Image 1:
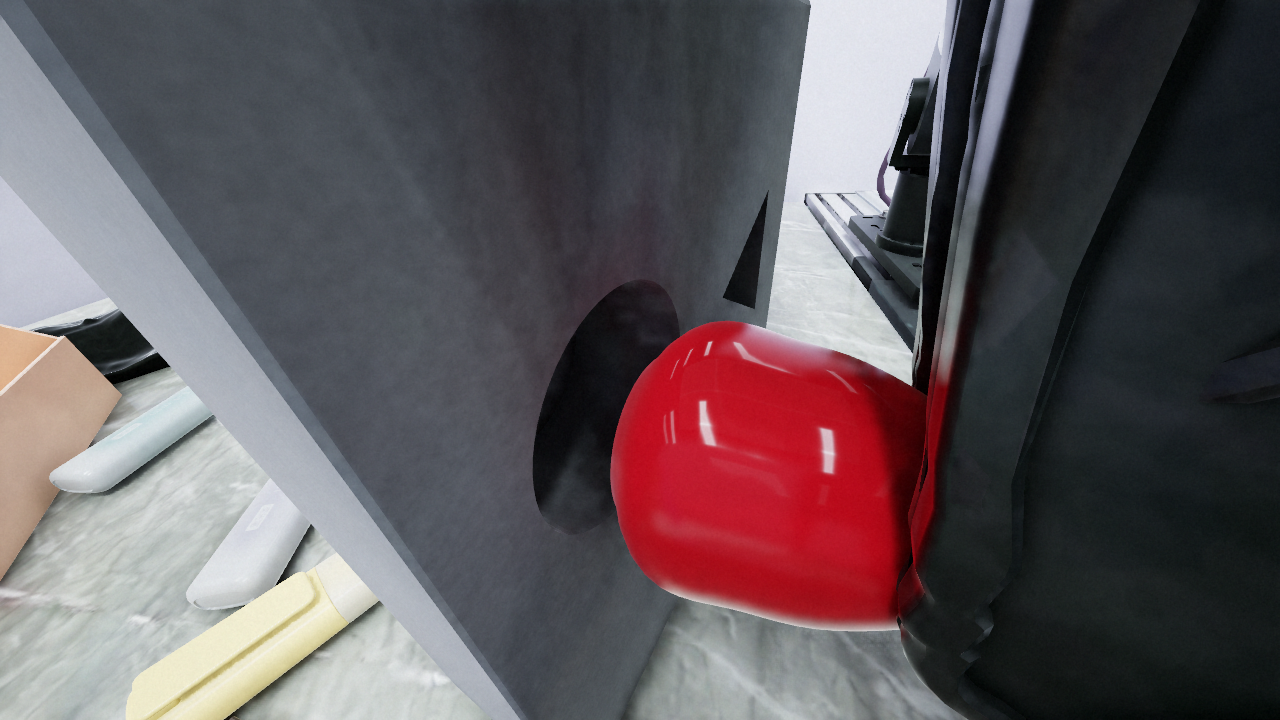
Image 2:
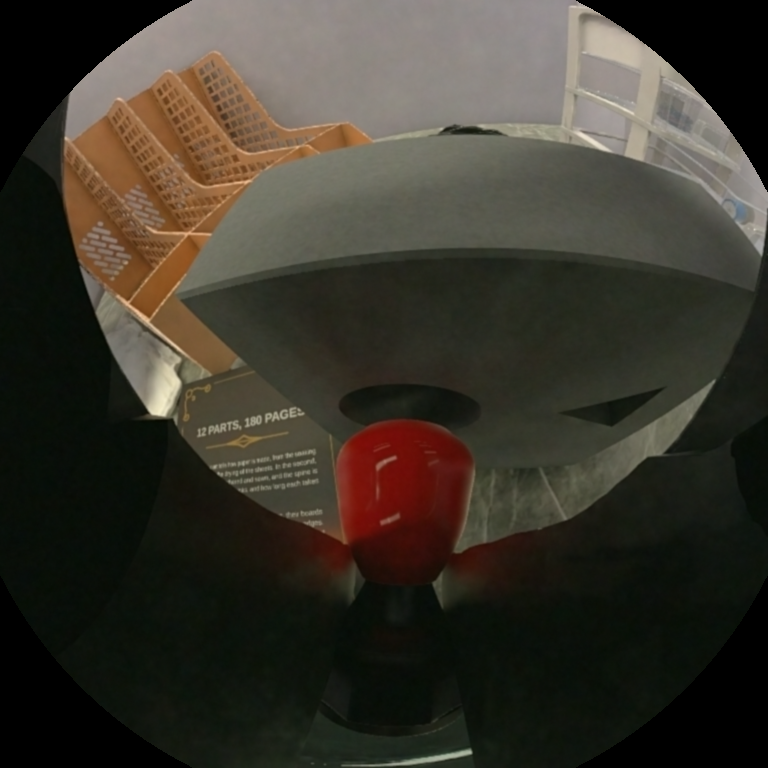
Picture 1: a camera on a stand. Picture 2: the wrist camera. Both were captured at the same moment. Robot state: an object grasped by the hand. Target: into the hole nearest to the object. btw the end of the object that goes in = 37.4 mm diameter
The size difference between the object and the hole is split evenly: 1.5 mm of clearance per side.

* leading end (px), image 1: [647, 432]
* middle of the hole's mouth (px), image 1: [624, 407]
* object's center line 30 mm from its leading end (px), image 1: [865, 494]
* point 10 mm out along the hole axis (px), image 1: [681, 428]
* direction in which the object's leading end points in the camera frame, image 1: [-0.87, -0.16, 0.47]
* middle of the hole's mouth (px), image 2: [409, 414]
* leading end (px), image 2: [407, 432]
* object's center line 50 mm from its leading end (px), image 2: [396, 611]
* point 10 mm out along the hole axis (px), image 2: [407, 448]
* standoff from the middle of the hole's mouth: 4.5 mm
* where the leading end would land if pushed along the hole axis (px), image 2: [408, 417]
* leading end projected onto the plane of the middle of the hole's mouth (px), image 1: [623, 423]

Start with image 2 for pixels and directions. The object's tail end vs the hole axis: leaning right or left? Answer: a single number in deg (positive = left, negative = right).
-1

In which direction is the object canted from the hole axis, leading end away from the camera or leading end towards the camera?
away

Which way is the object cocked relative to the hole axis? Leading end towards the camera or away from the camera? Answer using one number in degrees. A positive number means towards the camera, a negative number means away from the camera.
-5

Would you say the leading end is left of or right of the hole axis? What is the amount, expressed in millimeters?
left, 0.4 mm

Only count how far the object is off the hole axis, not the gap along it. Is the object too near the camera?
No

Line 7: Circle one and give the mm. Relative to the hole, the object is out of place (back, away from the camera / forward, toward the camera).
Back, away from the camera, 2.9 mm

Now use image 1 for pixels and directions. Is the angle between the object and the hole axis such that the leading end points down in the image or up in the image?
down
